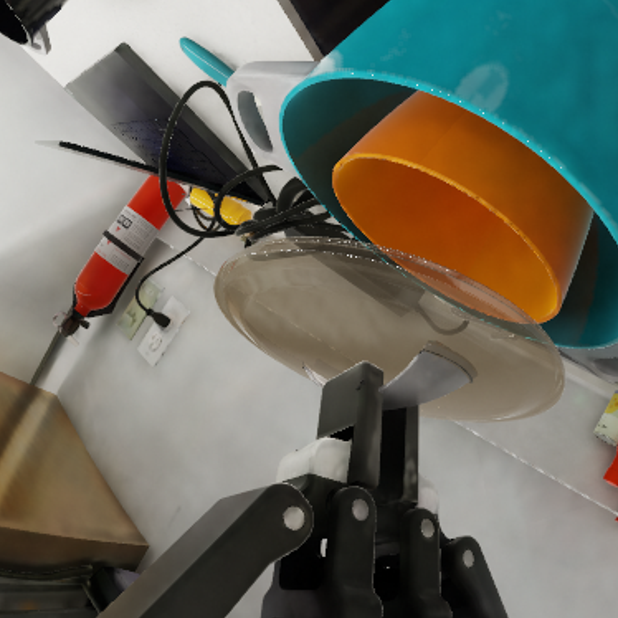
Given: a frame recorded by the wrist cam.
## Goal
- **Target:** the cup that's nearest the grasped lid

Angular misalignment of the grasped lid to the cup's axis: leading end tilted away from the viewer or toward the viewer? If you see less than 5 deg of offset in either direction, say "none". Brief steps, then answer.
If it were straight, the grasped lid would be seen about 83° from end-on
It's seen about 69° from end-on
Its back end leans 83 - 69 = 14° toward the viewer, so its leading end points away from the viewer
So: Away
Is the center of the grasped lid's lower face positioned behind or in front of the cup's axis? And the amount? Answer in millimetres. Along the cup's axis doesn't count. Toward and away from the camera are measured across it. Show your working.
Leading end at (385, 345), cup at (440, 249)
Gap along the axis ≈ 30.4 mm
Pushed straight on, it lands at (436, 269)
Its miss has a component of 19.1 px away from the viewer
Scale that way ≈ 1.07 px/mm
Offset = 19.1 / 1.07 = 17.9 mm
So: Behind, 17.9 mm
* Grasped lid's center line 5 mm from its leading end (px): (381, 359)
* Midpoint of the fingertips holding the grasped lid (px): (370, 385)
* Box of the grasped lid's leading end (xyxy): [223, 236, 562, 409]
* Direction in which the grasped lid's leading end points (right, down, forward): [0.28, -0.88, 0.39]
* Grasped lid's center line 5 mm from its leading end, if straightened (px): (377, 358)
